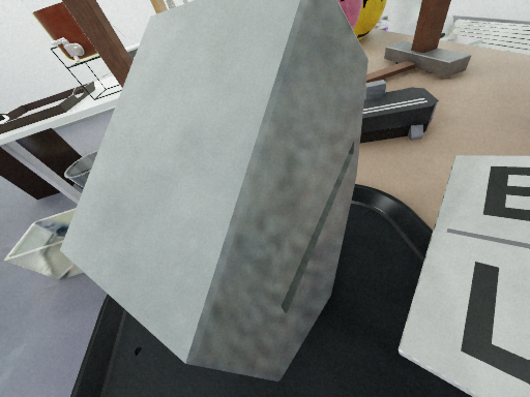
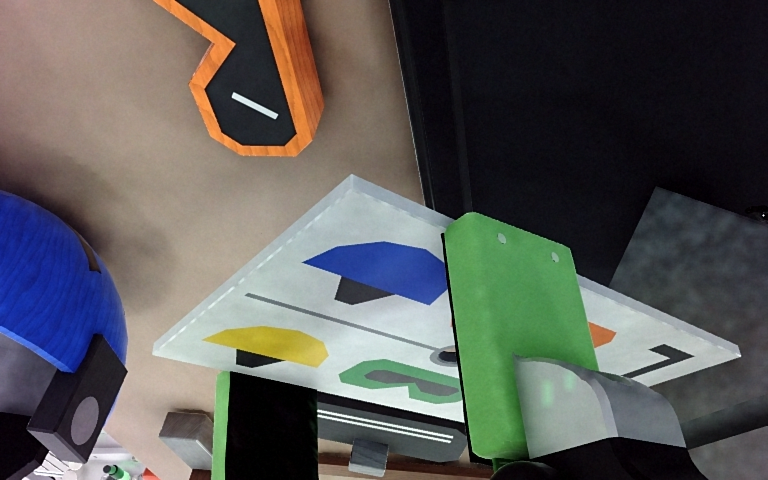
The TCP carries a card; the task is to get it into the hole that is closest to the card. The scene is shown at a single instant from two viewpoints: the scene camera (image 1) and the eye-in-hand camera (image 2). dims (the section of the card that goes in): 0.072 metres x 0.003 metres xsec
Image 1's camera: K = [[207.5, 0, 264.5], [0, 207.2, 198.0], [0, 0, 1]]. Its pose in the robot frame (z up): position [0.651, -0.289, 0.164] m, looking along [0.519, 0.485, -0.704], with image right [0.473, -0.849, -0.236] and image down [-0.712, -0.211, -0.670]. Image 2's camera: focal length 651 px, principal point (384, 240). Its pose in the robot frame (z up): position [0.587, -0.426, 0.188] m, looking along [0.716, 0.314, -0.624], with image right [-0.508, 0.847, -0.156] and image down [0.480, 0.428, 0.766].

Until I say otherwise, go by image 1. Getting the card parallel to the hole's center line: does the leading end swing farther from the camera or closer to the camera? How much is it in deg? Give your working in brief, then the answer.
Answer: Leading end at (433, 230)
10 mm back along its center line: (480, 240)
If it were straight, that would be at (478, 241)
The difference has a component of 4.1 px closer to the camera
At about 1.6 px/mm, that's 4.1 / 1.6 = 2.6 mm
Its back end leans asin(2.6 / 10) = 15° that way, so its leading end points farther from the camera
Answer: 15° closer
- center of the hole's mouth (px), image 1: (327, 207)
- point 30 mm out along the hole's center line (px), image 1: (426, 231)
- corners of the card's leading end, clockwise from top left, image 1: (455, 155), (454, 162), (398, 352), (398, 348)
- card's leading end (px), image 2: (607, 394)
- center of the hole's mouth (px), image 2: (693, 433)
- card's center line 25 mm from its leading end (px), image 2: (546, 376)
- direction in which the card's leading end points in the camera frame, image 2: [0.79, 0.31, 0.54]
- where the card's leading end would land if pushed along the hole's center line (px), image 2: (691, 434)
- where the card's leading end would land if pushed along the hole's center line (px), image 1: (328, 206)
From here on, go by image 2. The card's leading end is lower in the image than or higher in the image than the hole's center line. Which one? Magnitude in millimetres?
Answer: 0.4 mm lower
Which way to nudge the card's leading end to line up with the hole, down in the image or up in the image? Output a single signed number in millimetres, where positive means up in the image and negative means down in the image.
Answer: 0.4
